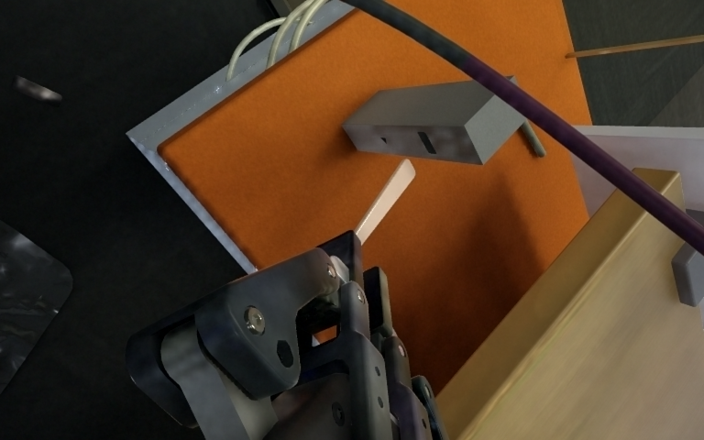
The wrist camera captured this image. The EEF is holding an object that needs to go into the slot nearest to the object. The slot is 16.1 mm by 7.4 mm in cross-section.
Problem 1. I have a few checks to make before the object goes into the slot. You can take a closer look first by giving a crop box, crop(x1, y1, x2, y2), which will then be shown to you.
crop(350, 90, 500, 240)
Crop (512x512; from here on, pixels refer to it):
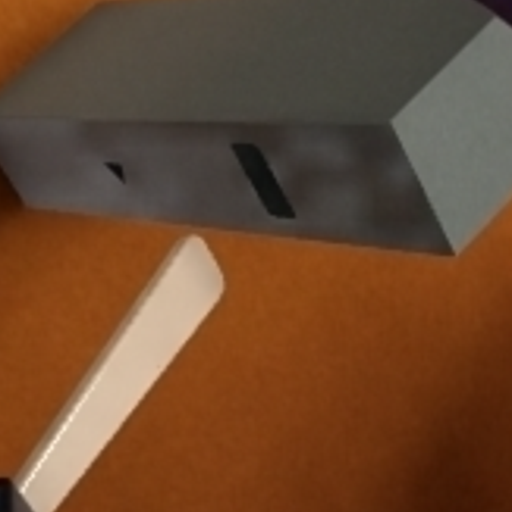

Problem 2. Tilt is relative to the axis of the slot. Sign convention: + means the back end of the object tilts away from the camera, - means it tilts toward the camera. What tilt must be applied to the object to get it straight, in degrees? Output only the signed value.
+18.1

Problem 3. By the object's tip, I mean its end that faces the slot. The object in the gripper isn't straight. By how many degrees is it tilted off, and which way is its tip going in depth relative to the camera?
18.1°, tip away from the camera
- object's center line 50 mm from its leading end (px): [51, 470]
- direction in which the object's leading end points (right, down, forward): [0.51, -0.67, 0.53]

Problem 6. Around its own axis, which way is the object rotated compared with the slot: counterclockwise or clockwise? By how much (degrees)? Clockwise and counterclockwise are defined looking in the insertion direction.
counterclockwise, 0.6°

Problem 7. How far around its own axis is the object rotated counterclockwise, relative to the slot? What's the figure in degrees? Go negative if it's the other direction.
0.6
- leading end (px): [207, 257]
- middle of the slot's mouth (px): [263, 181]
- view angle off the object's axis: 47.2°
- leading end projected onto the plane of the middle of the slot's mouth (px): [296, 170]

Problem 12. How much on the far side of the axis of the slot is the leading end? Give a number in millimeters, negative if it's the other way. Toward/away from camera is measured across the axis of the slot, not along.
-10.2
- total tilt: 19.3°
